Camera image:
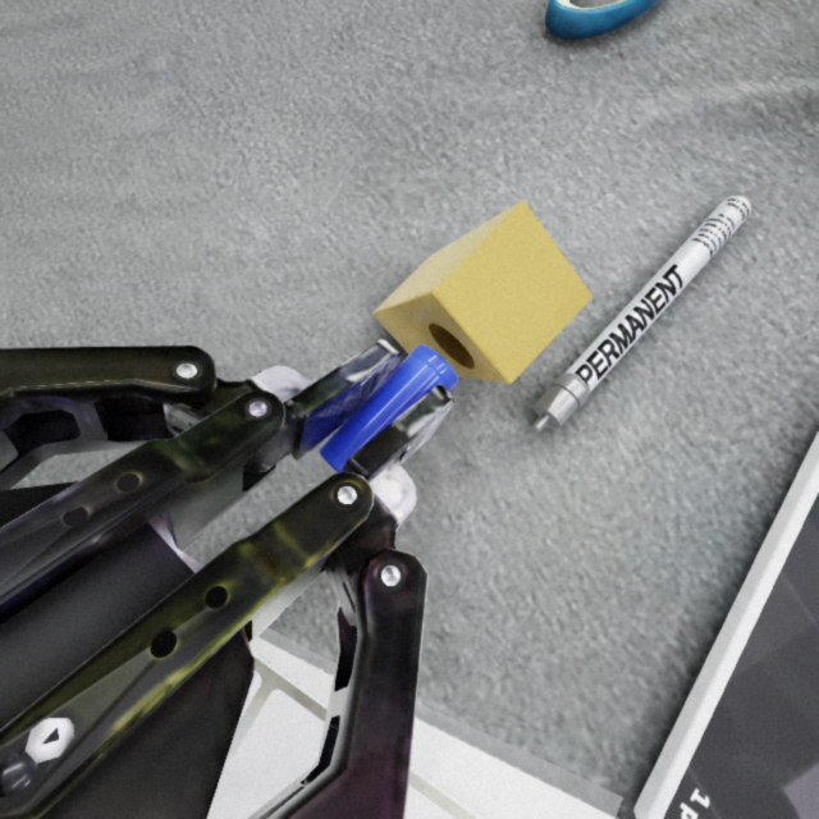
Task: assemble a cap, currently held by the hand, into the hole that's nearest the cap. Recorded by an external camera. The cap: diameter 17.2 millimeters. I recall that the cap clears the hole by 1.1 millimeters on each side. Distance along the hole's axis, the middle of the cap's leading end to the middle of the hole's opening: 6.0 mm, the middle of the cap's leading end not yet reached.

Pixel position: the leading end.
(438, 362)
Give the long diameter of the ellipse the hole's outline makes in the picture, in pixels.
62 px
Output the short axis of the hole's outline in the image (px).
17 px
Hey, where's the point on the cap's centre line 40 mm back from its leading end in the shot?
(349, 456)
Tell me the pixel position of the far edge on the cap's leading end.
(434, 367)
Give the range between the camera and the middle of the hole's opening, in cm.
14.3 cm
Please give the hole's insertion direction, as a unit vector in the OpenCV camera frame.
[0.69, -0.71, 0.12]
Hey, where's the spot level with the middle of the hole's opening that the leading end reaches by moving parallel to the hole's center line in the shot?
(452, 349)
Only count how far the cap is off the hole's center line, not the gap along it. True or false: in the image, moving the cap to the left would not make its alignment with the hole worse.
True
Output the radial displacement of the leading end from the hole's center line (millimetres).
1.9 mm
